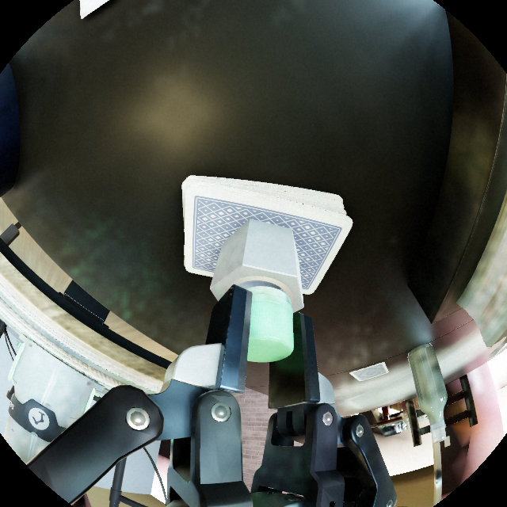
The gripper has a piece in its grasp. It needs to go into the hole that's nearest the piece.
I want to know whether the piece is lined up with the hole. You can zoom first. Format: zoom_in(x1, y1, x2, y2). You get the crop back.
zoom_in(210, 240, 360, 390)
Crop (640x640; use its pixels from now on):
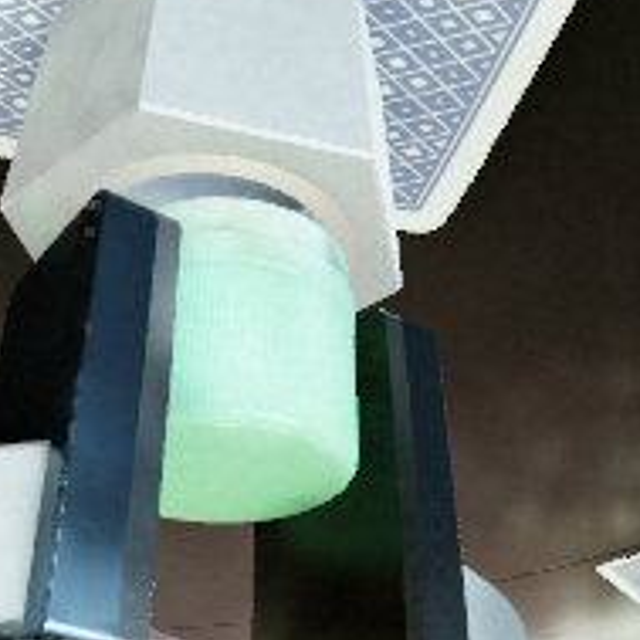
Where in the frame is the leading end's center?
(223, 275)
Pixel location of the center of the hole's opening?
(206, 255)
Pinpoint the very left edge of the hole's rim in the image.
(83, 246)
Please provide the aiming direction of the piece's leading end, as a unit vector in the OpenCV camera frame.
[0.06, -0.65, 0.76]
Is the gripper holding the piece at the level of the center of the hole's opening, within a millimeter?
no
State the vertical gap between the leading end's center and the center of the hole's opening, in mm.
4.7 mm
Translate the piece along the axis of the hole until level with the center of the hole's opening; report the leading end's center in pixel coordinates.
(225, 238)
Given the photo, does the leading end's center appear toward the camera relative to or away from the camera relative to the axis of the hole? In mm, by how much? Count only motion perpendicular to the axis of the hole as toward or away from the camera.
toward, 3.2 mm
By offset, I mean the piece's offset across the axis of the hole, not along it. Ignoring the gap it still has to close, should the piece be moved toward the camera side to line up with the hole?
No
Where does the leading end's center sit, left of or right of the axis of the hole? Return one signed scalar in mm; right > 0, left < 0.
1.9
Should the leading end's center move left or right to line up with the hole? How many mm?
left, 1.9 mm
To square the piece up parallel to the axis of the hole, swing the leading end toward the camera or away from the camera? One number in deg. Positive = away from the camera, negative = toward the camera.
0
